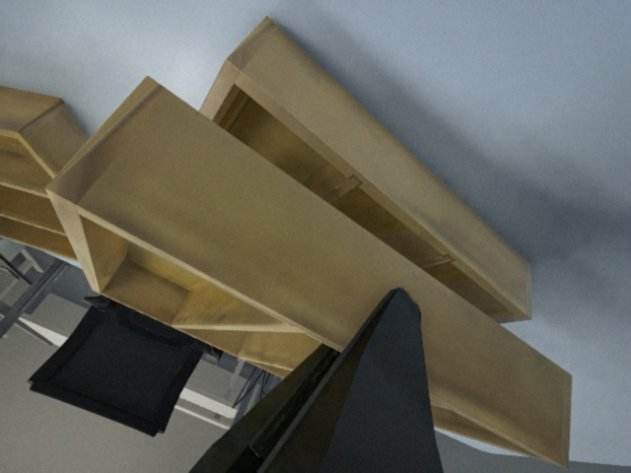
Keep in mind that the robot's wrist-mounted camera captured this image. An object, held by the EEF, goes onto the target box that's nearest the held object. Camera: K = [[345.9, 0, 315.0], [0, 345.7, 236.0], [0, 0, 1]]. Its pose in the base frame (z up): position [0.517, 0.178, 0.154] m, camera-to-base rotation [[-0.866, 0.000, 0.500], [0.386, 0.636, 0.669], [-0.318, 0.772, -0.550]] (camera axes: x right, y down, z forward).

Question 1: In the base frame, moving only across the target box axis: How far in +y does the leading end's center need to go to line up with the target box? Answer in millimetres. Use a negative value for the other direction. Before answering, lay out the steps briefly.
Move right ≈ -2.1 mm, along [-0.77, 0.63, 0.00]
Move away from the camera ≈ 20.7 mm, along [0.63, 0.77, 0.00]
y: -2.1 × 0.63 + 20.7 × 0.77 = 14.6 mm
Final answer: 14.6
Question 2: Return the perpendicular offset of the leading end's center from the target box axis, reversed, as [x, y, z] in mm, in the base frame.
[14.7, 14.7, 0.0]
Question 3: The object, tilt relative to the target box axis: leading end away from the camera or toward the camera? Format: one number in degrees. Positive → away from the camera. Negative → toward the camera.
-8
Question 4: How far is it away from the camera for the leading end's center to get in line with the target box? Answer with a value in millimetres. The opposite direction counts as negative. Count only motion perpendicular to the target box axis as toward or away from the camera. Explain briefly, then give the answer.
Leading end at [278, 293], target box at [283, 276]
Gap along the axis ≈ 23.1 mm
Pushed straight on, it lands at [291, 265]
Its miss has a component of 12.6 px toward the camera
Scale that way ≈ 0.61 px/mm
Offset = 12.6 / 0.61 = 20.7 mm
Final answer: 20.7
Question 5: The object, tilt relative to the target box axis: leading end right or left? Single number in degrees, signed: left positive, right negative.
-1
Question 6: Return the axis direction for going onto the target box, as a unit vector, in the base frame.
[0.00, 0.00, -1.00]
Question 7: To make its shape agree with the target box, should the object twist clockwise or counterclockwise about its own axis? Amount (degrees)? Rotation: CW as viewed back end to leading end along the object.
clockwise, 1°
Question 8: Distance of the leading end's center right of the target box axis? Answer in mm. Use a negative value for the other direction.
2.1
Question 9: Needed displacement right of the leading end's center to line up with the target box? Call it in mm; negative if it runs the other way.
-2.1
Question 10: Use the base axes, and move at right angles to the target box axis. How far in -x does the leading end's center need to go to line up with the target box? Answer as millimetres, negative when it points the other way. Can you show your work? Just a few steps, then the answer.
Move right ≈ -2.1 mm, along [-0.77, 0.63, 0.00]
Move away from the camera ≈ 20.7 mm, along [0.63, 0.77, 0.00]
x: -2.1 × -0.77 + 20.7 × 0.63 = 14.7 mm
Final answer: -14.7
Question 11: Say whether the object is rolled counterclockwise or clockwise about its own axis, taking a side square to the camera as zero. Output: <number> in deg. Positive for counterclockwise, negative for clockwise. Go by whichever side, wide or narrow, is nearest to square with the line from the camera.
-20
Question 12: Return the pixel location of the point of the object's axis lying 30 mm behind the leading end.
[259, 335]
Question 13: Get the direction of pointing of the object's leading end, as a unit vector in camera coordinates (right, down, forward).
[0.36, -0.83, 0.43]
